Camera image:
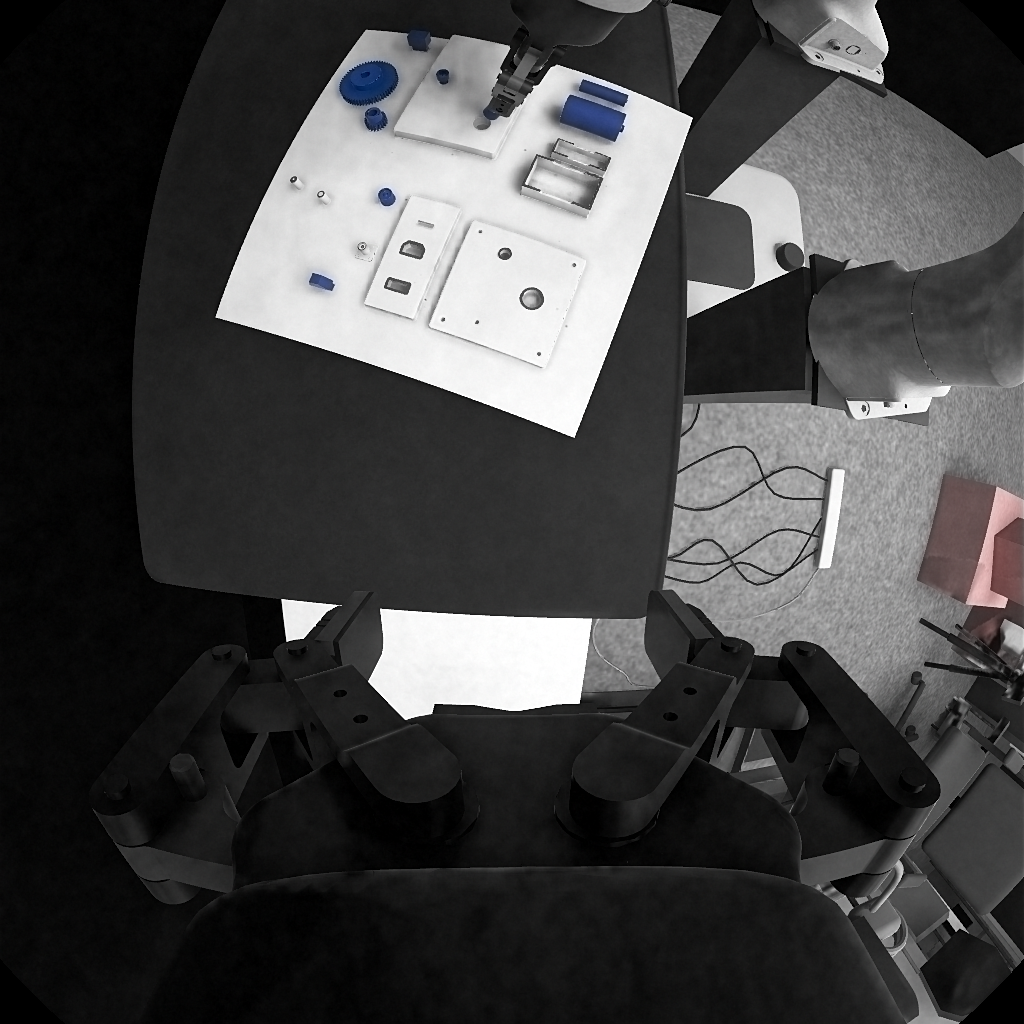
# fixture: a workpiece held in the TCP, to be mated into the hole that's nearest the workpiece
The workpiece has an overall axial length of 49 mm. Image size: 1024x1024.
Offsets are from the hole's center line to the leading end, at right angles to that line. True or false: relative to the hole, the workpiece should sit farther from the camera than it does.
False

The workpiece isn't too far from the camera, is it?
Yes, it is.

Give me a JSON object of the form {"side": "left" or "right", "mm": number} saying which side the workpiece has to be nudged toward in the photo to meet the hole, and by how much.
{"side": "left", "mm": 8.6}

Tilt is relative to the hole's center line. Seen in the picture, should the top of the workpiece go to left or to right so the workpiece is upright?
left
